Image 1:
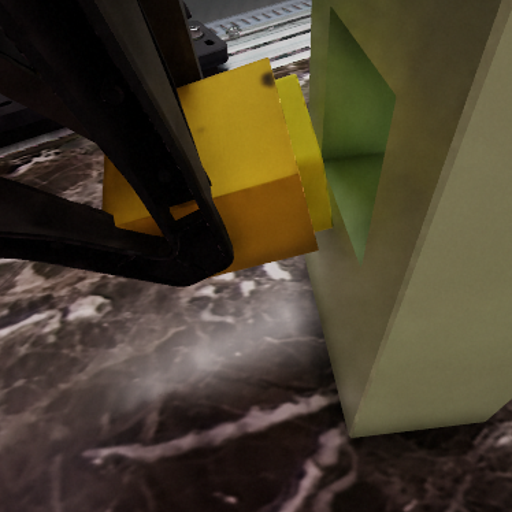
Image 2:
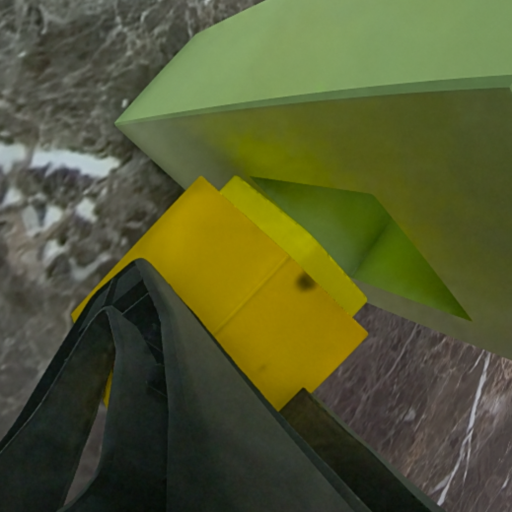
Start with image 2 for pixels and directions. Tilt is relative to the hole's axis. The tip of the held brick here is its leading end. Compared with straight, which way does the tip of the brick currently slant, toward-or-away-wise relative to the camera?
Toward the camera

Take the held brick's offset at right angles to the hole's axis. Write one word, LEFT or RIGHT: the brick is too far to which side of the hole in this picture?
LEFT

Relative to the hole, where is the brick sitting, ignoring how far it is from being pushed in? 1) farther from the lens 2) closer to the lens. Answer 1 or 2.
1

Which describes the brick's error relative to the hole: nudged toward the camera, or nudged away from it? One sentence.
It's nudged away from the camera.

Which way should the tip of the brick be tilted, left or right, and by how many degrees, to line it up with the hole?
Left, 8 degrees

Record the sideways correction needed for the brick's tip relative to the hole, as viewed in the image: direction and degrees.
Left, 8°

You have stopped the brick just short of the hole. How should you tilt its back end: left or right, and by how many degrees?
Right, 8°
